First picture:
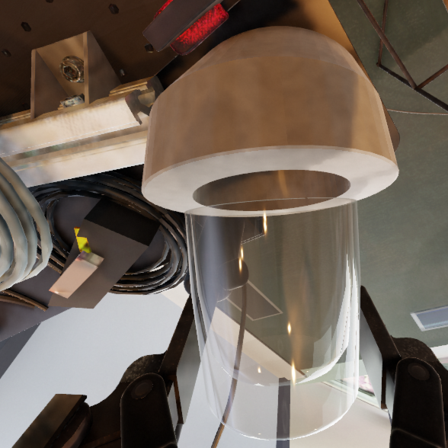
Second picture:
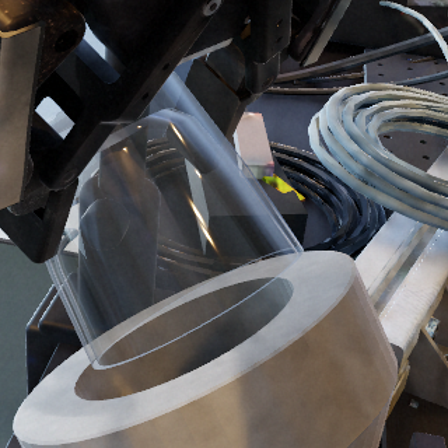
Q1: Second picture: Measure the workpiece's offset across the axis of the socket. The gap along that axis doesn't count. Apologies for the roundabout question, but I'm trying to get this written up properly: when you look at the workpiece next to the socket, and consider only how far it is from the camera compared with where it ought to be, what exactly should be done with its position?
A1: Move it farther from the camera
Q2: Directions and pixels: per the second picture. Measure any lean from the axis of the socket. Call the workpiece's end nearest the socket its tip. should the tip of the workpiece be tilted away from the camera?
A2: yes
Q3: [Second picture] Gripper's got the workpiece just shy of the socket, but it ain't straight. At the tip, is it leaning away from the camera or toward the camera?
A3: Toward
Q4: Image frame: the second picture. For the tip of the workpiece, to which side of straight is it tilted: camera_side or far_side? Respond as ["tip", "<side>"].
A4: ["tip", "camera_side"]
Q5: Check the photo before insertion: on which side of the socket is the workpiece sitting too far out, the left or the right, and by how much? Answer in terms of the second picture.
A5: The right, 8.4 mm
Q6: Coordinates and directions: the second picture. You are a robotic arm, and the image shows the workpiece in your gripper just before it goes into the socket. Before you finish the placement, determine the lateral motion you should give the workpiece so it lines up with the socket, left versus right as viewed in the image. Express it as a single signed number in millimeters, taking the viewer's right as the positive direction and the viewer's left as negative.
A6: -8.4 mm
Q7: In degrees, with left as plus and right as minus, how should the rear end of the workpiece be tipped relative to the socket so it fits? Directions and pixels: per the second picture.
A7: -3°
